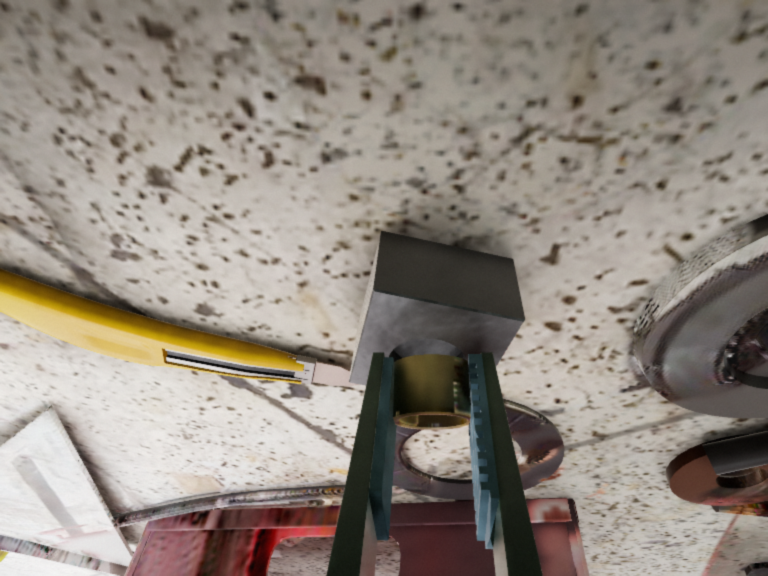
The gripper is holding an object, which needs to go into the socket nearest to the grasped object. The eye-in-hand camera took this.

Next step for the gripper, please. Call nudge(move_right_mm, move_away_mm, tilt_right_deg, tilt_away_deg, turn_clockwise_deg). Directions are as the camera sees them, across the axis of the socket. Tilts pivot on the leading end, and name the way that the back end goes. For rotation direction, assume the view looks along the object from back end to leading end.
nudge(-1.6, 9.3, -1, -20, 0)
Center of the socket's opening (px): (427, 364)
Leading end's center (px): (432, 367)
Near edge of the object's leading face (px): (432, 353)
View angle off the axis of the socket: 51.6°
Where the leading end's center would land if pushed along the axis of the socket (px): (432, 346)
